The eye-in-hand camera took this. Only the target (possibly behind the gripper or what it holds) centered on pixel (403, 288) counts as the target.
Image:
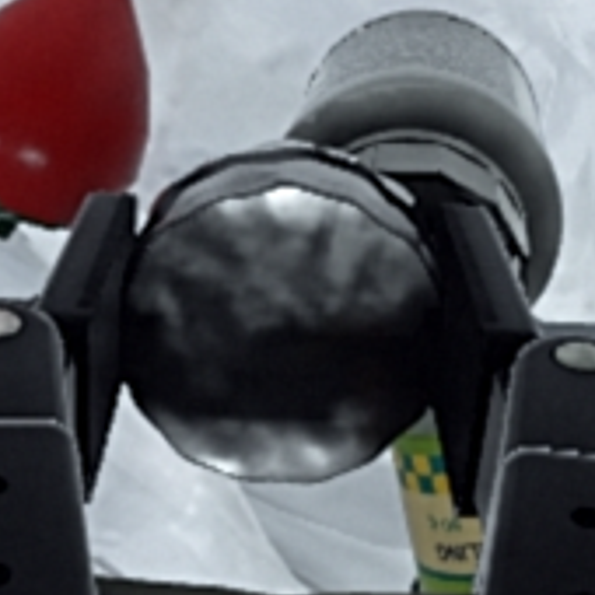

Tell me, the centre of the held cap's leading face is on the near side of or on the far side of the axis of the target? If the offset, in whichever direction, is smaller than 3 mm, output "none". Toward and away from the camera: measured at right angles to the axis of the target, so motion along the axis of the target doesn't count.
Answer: none
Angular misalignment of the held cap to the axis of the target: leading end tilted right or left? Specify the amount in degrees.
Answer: 6.7° left
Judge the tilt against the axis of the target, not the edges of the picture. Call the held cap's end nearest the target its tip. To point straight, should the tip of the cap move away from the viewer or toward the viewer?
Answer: toward
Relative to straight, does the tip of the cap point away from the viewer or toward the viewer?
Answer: away
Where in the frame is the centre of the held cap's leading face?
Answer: (283, 293)
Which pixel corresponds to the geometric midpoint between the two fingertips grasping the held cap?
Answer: (283, 272)
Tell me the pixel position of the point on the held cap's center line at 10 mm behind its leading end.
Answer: (281, 326)
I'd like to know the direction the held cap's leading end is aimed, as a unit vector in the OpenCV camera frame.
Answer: [0.07, -0.16, 0.99]
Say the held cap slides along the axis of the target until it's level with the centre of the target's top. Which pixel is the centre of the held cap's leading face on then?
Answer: (293, 263)
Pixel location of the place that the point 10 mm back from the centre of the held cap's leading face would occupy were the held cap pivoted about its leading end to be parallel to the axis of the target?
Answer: (271, 328)
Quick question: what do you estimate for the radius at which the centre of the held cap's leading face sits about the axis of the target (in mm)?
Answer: 15
